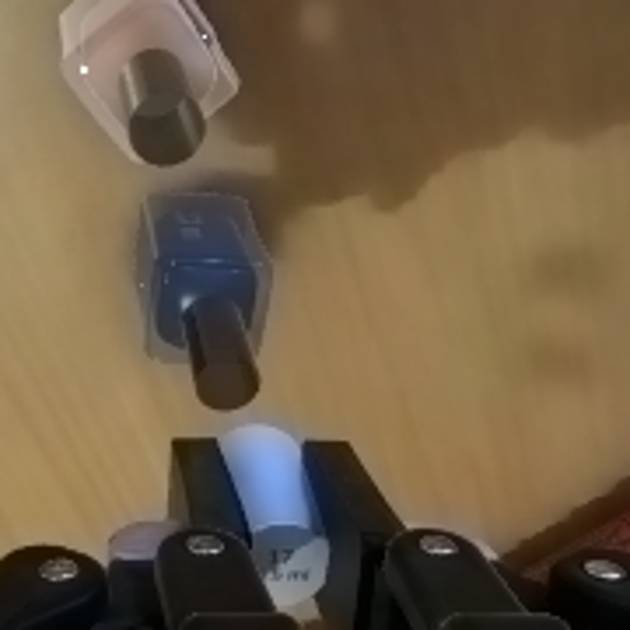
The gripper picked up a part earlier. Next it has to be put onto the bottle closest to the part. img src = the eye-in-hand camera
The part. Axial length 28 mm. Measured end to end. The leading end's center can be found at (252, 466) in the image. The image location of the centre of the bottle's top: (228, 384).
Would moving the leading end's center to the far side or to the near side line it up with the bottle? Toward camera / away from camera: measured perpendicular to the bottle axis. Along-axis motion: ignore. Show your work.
Leading end at (252, 466), bottle at (228, 384)
Gap along the axis ≈ 28.2 mm
Pushed straight on, it lands at (227, 377)
Its miss has a component of 7.1 px to the near side
Scale that way ≈ 4.14 px/mm
Offset = 7.1 / 4.14 = 1.7 mm
So: far side
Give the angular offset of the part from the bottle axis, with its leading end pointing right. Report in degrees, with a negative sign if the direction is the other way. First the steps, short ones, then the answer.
Leading end at (252, 466)
20 mm back along its center line: (271, 537)
If it were straight, that would be at (274, 544)
The difference has a component of 1.2 px left
At about 6.39 px/mm, that's 1.2 / 6.39 = 0.2 mm
Its back end leans asin(0.2 / 20) = 1° that way, so its leading end points right
So: 1
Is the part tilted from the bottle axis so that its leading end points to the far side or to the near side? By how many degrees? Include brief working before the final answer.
If it were straight, the part would be seen about 40° from end-on
It's seen about 35° from end-on
Its back end leans 40 - 35 = 5° to the near side, so its leading end points to the far side
So: 5° to the far side
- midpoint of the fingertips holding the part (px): (255, 492)
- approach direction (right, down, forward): [-0.05, -0.57, 0.82]
